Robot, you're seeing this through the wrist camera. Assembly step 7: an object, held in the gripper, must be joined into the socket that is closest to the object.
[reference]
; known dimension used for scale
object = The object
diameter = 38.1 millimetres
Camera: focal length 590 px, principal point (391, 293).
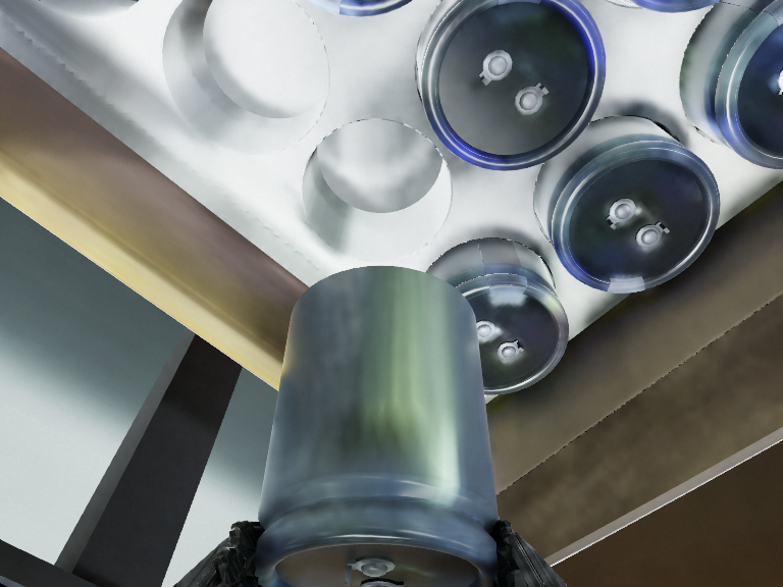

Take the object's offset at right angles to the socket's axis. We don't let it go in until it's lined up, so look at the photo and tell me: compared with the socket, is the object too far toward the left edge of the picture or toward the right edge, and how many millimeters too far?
Toward the right edge, 4 mm
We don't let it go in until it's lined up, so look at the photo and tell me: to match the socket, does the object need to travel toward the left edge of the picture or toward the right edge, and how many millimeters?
Toward the left edge, 4 mm
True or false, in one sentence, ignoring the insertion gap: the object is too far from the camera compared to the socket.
True, it is too far from the camera.
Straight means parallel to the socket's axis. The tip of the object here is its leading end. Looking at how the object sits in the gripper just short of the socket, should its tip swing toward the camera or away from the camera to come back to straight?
Its tip should swing 16.3° away from the camera.
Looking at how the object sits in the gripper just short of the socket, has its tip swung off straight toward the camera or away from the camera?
Its tip has swung 16.3° toward the camera.
